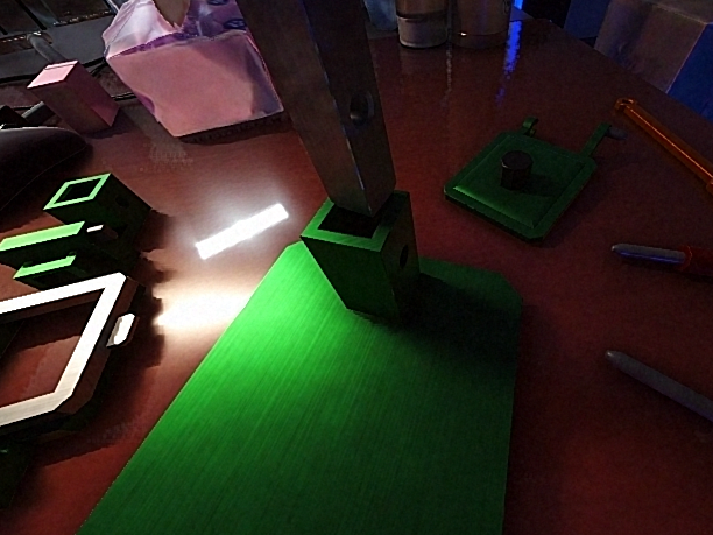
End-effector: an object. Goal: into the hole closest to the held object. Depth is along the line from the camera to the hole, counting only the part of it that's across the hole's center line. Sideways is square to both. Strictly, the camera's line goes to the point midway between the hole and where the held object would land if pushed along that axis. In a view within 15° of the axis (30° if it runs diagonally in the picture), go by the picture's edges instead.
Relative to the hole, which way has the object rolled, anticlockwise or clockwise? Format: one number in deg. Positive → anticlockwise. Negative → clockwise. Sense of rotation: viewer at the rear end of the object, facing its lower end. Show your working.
Across its lower end, its midline runs from (354, 213) to (378, 184)
Matched to the hole, that would run from (357, 214) to (375, 184)
So it's rolled about 9° clockwise
So: -9
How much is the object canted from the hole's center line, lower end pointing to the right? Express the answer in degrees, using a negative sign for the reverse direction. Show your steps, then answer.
Lower end at (366, 198)
30 mm back along its center line: (330, 90)
If it were straight, that would be at (333, 89)
The difference has a component of 2.9 px to the left
At about 4.9 px/mm, that's 2.9 / 4.9 = 0.6 mm
Its rear end leans asin(0.6 / 30) = 1° that way, so its lower end points to the right
So: 1
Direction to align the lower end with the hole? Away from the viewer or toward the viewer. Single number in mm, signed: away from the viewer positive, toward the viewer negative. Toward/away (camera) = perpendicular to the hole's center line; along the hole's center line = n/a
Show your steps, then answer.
Lower end at (366, 198), hole at (357, 212)
Gap along the axis ≈ 1.3 mm
Pushed straight in, it lands at (367, 201)
Its miss has a component of 7.6 px away from the viewer
Scale that way ≈ 2.31 px/mm
Offset = 7.6 / 2.31 = 3.3 mm
So: -3.3
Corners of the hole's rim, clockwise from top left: (345, 191), (392, 198), (371, 237), (320, 227)
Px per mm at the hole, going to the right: 3.5
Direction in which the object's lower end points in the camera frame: [0.08, 0.60, 0.80]
